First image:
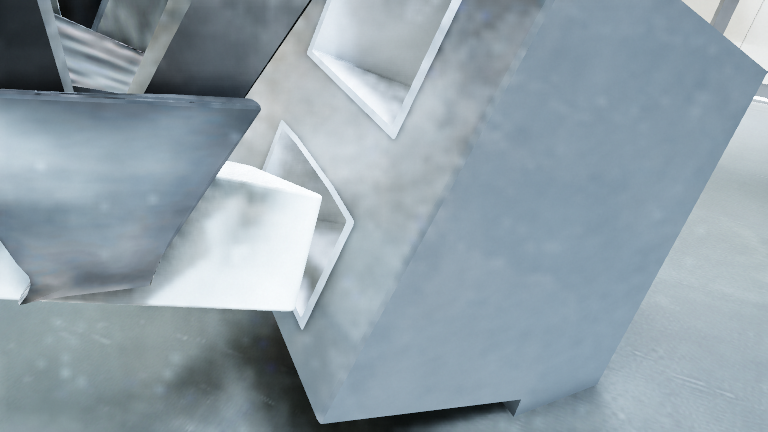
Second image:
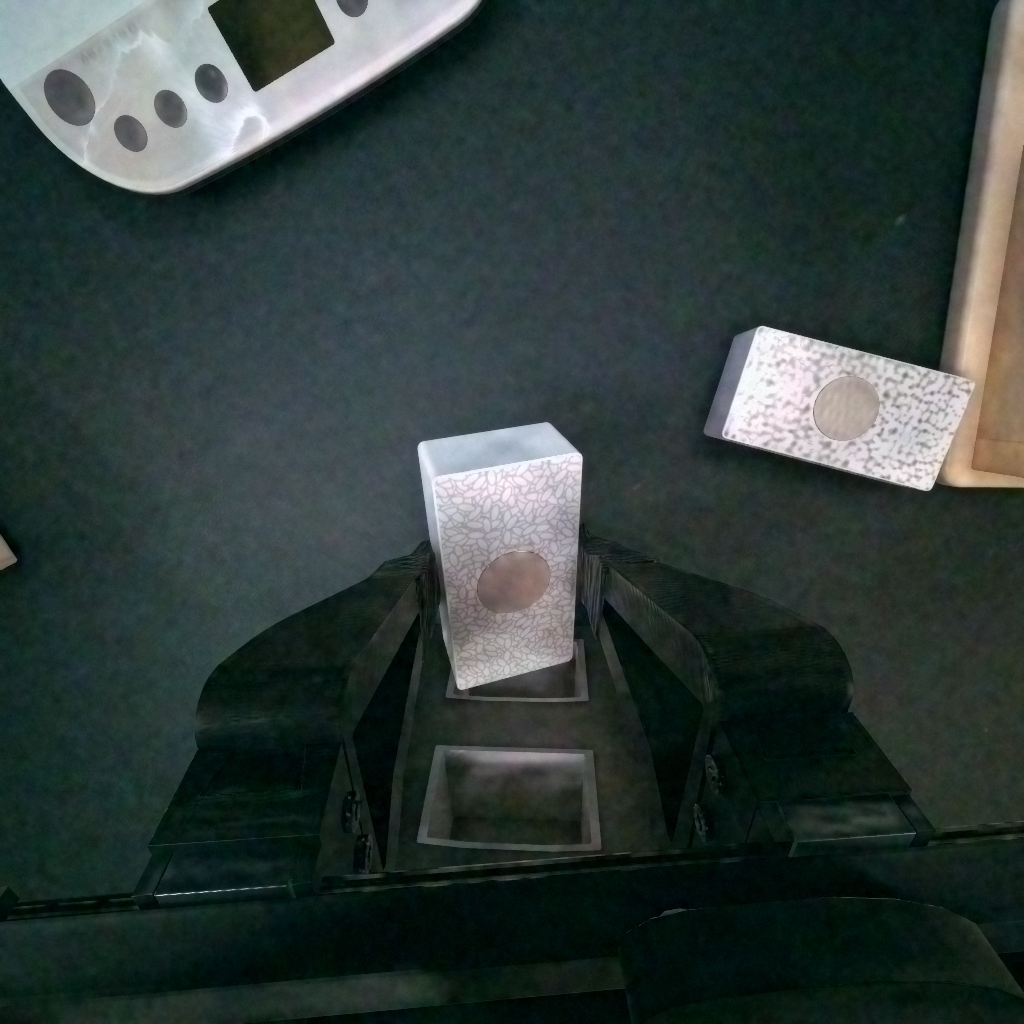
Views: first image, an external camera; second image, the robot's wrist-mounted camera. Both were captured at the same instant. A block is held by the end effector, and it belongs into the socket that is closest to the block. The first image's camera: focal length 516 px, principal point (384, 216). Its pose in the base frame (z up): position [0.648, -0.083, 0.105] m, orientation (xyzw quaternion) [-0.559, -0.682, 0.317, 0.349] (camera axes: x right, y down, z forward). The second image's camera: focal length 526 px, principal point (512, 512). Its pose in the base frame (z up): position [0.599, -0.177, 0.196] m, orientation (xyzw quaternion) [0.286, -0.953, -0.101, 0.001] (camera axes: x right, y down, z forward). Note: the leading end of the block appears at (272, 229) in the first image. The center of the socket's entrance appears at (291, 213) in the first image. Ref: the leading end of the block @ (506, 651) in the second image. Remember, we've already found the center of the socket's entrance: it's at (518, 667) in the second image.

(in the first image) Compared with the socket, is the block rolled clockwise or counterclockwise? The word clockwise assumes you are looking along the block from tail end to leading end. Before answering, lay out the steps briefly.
Across its leading end, its midline runs from (260, 279) to (284, 179)
Matched to the socket, that would run from (255, 270) to (291, 186)
So it's rolled about 21° counterclockwise
Answer: counterclockwise
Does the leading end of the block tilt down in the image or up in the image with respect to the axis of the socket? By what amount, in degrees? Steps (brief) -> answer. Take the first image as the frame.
Leading end at (272, 229)
10 mm back along its center line: (224, 223)
If it were straight, that would be at (223, 223)
The difference has a component of 0.8 px up in the image
At about 5.31 px/mm, that's 0.8 / 5.31 = 0.2 mm
Its tail end leans asin(0.2 / 10) = 1° that way, so its leading end points down in the image
Answer: down, 1°
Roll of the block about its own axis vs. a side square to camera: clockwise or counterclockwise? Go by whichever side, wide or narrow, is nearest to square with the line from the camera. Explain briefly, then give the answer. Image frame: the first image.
Across its leading end, its midline runs from (260, 279) to (284, 179)
Square to the camera, that would run from (264, 281) to (280, 178)
So it's rolled about 11° clockwise
Answer: clockwise
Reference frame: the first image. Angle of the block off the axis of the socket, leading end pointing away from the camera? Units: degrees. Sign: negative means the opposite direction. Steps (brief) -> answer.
Leading end at (272, 229)
10 mm back along its center line: (224, 223)
If it were straight, that would be at (223, 223)
The difference has a component of 0.2 px toward the camera
At about 1.82 px/mm, that's 0.2 / 1.82 = 0.1 mm
Its tail end leans asin(0.1 / 10) = 1° that way, so its leading end points away from the camera
Answer: 1
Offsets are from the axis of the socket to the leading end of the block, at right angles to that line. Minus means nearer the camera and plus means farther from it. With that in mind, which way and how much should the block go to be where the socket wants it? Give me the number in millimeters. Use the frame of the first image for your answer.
+1.8 mm
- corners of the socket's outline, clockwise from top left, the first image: (283, 125), (348, 217), (300, 317), (250, 210)
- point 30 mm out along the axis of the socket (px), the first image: (135, 190)
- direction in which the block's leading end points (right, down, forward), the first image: [0.79, 0.15, 0.60]
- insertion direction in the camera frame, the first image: [0.80, 0.13, 0.59]
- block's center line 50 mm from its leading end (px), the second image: (499, 516)
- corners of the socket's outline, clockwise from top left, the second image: (463, 639), (577, 641), (581, 699), (452, 696)
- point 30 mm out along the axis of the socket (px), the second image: (515, 592)
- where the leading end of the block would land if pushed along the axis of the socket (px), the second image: (507, 661)
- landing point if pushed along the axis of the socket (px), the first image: (292, 232)
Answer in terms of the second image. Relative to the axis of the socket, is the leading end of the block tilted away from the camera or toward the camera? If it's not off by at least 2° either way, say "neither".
neither
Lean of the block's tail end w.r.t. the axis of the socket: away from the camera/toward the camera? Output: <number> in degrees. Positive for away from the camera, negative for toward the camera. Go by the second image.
-1
